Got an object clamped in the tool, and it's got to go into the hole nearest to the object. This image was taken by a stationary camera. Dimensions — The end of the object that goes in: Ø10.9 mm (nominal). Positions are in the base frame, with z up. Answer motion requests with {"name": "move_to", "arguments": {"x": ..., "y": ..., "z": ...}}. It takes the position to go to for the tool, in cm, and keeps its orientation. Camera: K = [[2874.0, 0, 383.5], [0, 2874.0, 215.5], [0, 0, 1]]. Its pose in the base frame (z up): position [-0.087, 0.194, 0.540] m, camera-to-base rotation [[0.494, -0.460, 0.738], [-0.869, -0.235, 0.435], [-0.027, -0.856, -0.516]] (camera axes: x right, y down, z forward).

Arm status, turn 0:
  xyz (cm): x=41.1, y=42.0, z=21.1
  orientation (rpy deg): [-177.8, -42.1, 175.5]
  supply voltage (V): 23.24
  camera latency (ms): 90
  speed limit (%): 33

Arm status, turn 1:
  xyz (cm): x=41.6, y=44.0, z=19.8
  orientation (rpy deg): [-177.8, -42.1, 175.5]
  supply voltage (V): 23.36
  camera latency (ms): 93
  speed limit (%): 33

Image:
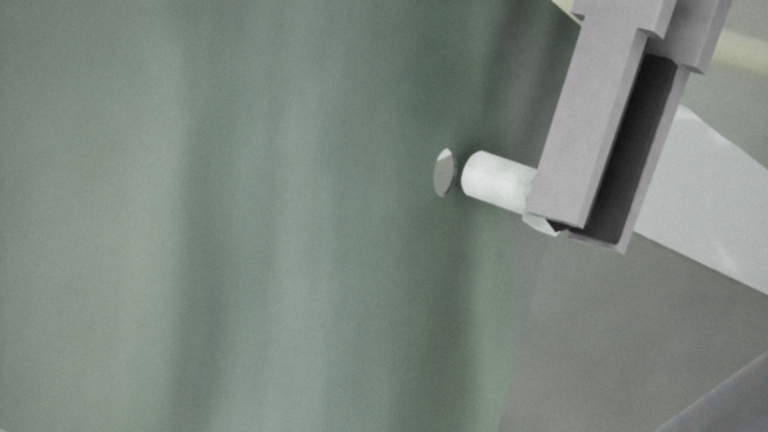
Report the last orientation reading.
[-177.8, -42.1, 175.5]
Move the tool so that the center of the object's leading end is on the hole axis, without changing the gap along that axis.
{"name": "move_to", "arguments": {"x": 41.0, "y": 44.0, "z": 20.1}}
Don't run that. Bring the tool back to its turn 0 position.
{"name": "move_to", "arguments": {"x": 41.1, "y": 42.0, "z": 21.1}}
